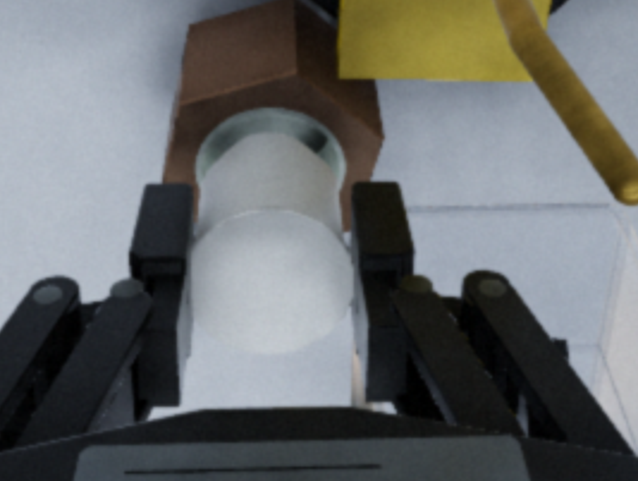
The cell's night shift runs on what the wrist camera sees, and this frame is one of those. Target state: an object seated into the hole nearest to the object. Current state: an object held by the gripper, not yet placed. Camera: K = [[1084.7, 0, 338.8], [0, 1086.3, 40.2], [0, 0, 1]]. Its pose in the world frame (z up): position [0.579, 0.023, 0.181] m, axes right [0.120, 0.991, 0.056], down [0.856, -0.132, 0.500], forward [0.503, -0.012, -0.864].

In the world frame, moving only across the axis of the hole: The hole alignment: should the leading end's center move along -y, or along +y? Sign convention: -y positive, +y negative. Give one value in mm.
-0.2
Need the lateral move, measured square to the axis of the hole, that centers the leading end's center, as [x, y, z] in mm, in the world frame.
[-0.4, 0.2, 0.0]
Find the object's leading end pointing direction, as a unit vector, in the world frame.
[0.12, -0.02, -0.99]
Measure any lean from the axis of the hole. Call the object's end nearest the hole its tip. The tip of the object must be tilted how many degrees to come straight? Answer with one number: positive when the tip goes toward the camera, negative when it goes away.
+7°
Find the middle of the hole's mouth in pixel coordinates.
(270, 170)
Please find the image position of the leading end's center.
(269, 193)
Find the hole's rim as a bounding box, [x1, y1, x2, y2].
[201, 113, 339, 224]
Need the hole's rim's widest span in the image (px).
138 px
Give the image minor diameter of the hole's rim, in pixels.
110 px
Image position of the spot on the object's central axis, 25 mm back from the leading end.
(269, 280)
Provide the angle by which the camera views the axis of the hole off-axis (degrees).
37°
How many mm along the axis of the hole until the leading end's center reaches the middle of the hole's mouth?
6.0 mm
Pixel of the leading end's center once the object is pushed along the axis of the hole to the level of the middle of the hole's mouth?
(269, 172)
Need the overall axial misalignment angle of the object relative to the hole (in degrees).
7°
